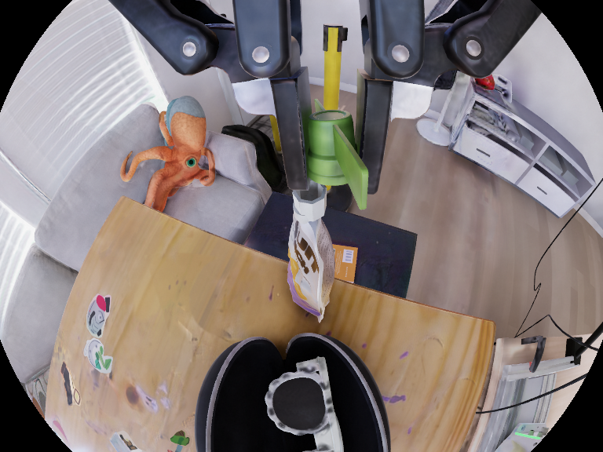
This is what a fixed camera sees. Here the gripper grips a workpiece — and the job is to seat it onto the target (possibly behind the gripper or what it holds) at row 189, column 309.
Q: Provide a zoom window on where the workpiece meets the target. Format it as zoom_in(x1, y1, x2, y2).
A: zoom_in(260, 100, 400, 240)
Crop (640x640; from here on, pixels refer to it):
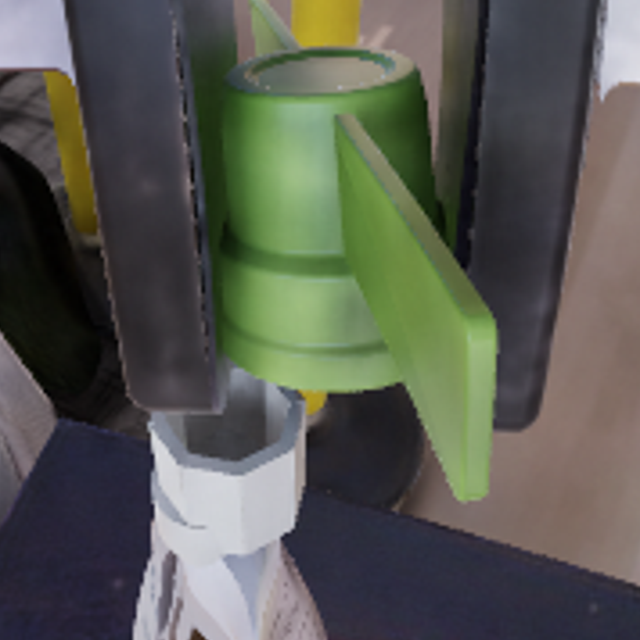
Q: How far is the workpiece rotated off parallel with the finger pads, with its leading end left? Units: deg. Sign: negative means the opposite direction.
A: -5
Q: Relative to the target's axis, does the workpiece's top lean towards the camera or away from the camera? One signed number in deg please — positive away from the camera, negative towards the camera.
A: +18
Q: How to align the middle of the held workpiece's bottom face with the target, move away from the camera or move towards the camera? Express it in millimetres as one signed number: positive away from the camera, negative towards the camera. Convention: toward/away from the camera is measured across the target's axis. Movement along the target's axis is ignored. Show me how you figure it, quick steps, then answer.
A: Leading end at x=341, y=328, target at x=228, y=411
Gap along the axis ≈ 7.8 mm
Pushed straight on, it lands at x=337, y=393
Its miss has a component of 19.3 px away from the camera
Scale that way ≈ 9.84 px/mm
Offset = 19.3 / 9.84 = 2.0 mm
Answer: -2.0
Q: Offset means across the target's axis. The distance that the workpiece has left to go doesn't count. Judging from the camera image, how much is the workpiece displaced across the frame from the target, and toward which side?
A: 8.6 mm toward the right
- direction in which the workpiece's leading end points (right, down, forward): [0.15, 0.72, 0.68]
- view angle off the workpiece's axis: 60 degrees
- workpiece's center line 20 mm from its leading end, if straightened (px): x=355, y=106
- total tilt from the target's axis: 19 degrees
